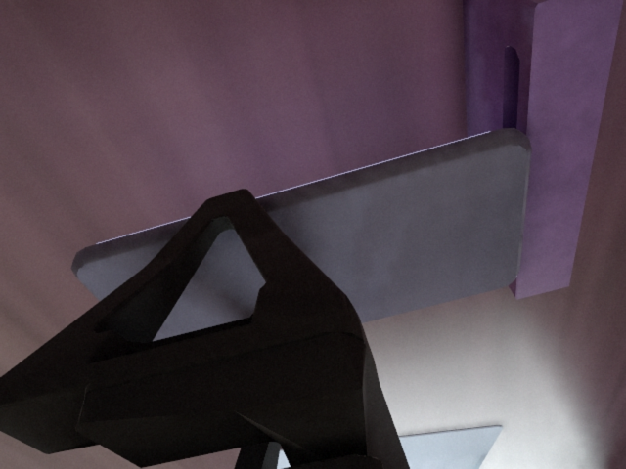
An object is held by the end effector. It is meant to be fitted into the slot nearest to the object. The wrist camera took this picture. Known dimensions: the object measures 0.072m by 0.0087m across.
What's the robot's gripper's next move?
Move the object 22.0 mm up in the image. Then push it straight in.
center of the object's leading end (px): (522, 213)
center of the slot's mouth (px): (508, 152)
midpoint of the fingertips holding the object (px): (267, 270)
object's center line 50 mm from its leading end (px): (383, 251)
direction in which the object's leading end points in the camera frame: [0.96, -0.26, -0.09]
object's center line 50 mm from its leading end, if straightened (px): (383, 251)
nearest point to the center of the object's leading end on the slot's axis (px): (505, 153)
